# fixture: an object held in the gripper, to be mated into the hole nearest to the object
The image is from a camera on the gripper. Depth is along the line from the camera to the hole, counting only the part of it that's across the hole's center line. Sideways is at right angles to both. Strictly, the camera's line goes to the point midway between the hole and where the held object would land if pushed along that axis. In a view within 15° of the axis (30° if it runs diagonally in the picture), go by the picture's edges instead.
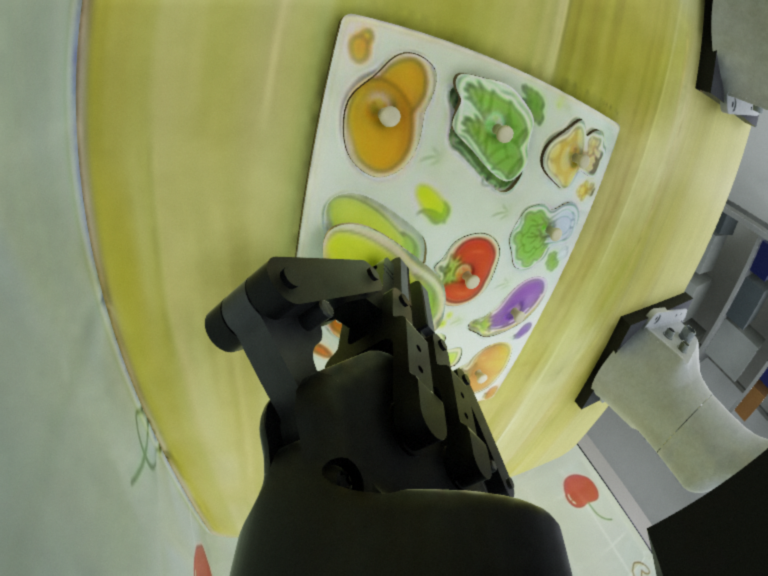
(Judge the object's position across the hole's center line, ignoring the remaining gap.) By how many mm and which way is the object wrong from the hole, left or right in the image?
8 mm left
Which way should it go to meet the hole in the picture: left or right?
Right
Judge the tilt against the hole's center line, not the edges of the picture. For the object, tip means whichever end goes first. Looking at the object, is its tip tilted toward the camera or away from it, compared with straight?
away
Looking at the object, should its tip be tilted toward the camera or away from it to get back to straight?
toward
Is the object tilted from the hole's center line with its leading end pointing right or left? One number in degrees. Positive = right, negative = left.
1
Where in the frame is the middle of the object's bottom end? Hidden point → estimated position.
(384, 286)
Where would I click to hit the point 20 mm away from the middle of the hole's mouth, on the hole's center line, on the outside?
(387, 263)
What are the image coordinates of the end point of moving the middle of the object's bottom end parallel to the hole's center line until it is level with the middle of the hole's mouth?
(366, 253)
